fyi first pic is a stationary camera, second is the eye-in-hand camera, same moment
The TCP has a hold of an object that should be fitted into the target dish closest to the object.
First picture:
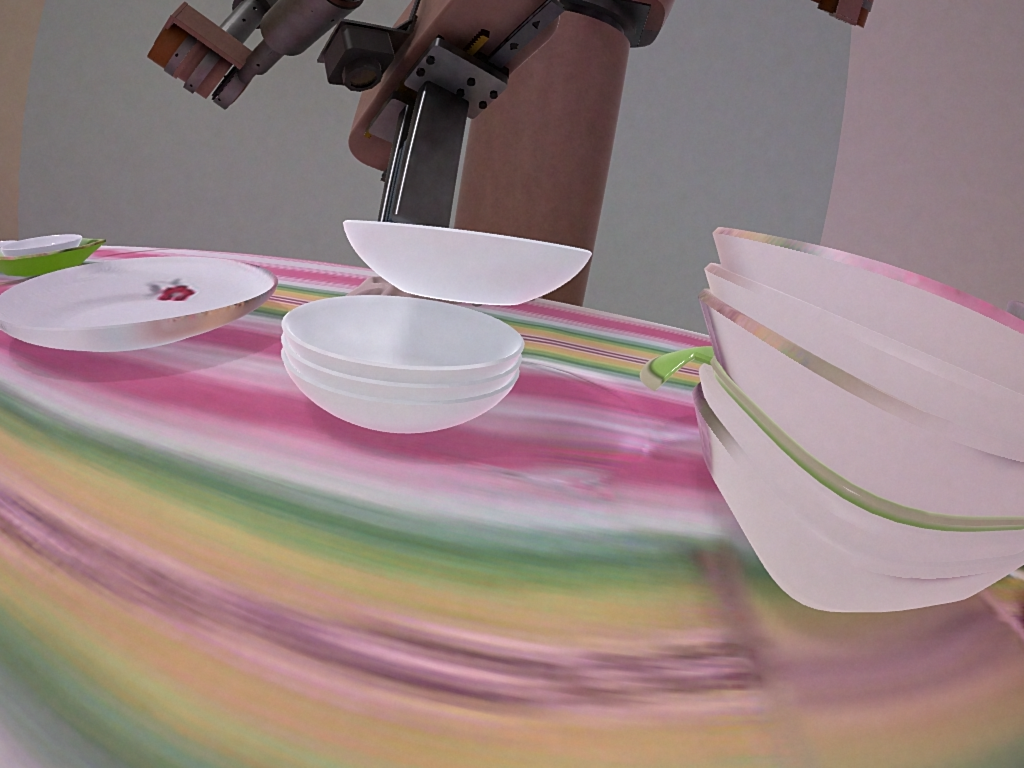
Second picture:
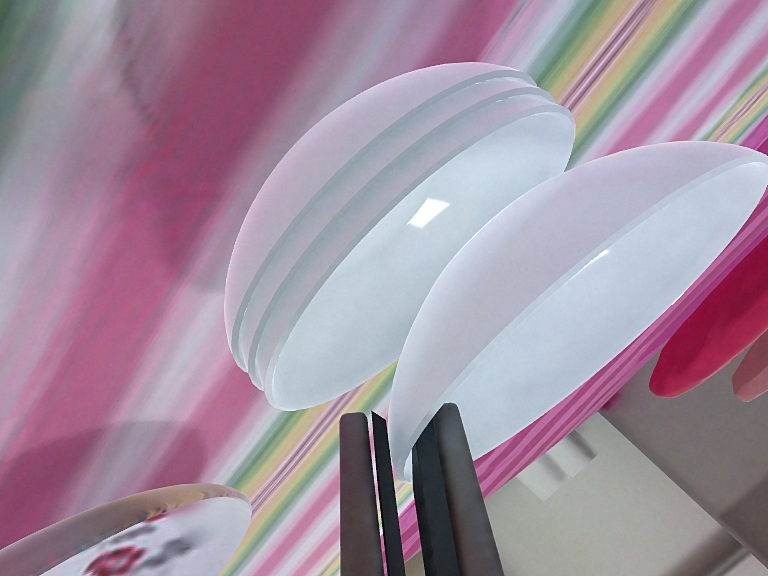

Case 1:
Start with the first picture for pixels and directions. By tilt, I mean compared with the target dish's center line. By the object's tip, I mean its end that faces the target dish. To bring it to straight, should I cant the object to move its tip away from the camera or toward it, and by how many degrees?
Tip away from the camera, 5°
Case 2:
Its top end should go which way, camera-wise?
Toward the camera.
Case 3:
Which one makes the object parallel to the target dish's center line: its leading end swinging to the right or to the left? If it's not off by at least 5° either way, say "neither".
neither
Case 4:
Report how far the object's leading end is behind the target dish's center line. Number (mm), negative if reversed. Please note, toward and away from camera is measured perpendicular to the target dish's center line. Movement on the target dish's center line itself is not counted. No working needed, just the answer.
+2
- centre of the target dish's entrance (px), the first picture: [404, 324]
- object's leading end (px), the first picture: [460, 294]
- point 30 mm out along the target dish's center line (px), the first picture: [414, 231]
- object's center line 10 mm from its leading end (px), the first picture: [464, 263]
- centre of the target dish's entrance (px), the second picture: [428, 270]
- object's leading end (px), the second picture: [511, 253]
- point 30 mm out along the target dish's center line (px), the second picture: [540, 383]
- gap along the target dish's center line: 12 mm
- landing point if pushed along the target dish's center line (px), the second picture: [465, 209]
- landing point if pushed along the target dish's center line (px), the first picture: [455, 328]
